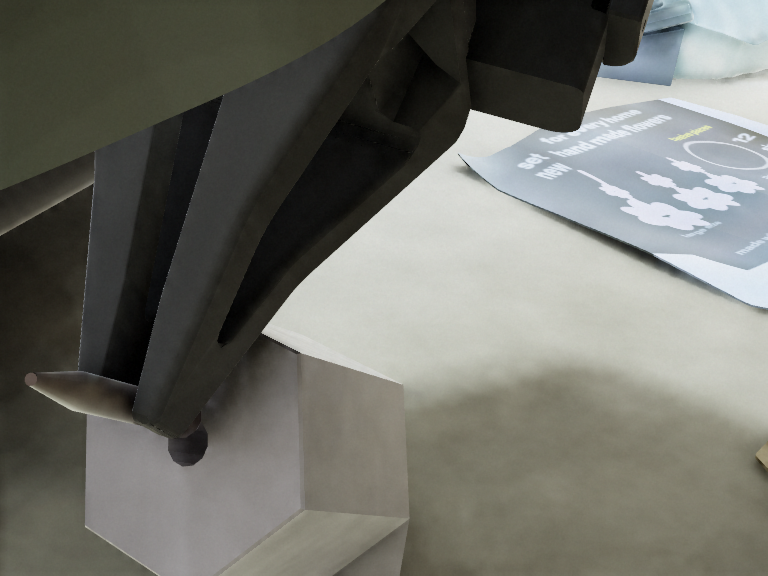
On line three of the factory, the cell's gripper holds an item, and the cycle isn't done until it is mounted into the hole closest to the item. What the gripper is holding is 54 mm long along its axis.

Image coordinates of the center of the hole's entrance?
(187, 442)

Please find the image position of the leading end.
(184, 417)

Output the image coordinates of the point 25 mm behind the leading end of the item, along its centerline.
(124, 402)

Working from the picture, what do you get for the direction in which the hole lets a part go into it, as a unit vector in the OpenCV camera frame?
[0.44, 0.20, 0.88]

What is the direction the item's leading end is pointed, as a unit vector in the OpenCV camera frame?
[0.18, 0.19, 0.97]

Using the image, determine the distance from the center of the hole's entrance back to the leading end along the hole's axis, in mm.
3.3 mm

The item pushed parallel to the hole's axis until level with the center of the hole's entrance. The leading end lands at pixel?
(195, 419)

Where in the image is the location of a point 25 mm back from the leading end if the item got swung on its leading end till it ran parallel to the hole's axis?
(82, 398)

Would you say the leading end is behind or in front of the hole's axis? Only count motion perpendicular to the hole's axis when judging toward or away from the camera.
in front

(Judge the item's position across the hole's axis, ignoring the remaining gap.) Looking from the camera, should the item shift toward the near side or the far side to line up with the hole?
Far side

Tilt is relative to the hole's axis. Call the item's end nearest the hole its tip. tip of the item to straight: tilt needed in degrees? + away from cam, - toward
-16°

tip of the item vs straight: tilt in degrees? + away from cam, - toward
+16°

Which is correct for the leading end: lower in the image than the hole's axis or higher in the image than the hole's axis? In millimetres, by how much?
higher, 3.9 mm

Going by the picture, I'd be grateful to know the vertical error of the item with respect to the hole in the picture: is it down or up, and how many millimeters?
Up, 3.9 mm

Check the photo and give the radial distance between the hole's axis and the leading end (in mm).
3.9 mm
